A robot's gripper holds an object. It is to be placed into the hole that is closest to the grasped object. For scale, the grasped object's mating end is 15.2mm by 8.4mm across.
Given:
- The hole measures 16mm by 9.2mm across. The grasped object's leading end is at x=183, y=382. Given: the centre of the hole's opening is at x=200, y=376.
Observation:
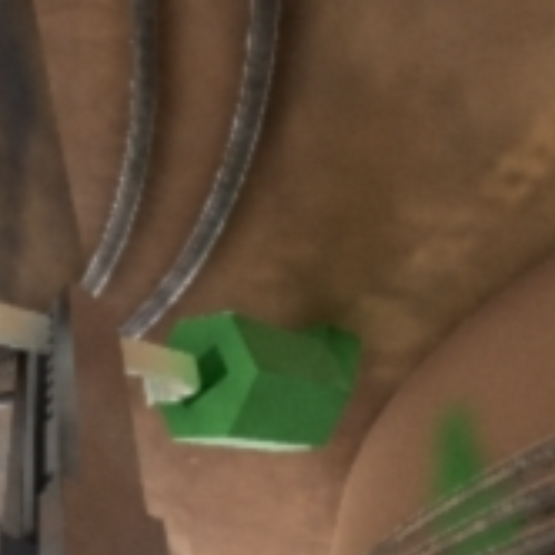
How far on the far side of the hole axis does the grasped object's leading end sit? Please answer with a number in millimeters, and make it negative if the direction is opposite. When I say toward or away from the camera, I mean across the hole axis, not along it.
3

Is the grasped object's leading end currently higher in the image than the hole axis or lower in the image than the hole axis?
Lower

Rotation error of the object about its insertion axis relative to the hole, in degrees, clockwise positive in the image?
+12

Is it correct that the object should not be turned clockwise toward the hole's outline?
Yes

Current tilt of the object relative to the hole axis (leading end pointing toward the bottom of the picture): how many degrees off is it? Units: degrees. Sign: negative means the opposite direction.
1

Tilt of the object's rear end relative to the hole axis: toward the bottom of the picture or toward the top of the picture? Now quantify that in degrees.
1 degree up

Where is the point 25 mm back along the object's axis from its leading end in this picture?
x=111, y=366

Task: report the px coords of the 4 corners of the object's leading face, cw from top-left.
x=162, y=376, x=197, y=358, x=204, y=389, x=168, y=406

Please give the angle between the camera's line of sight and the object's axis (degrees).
42

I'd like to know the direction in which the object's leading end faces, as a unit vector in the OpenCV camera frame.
[0.70, 0.26, 0.66]

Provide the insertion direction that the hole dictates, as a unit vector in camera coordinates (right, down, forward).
[0.70, 0.25, 0.67]

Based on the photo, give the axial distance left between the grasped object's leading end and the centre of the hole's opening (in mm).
2

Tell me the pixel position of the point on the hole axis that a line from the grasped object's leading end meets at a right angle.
x=194, y=375

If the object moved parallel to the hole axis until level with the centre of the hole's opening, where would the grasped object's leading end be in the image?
x=189, y=384
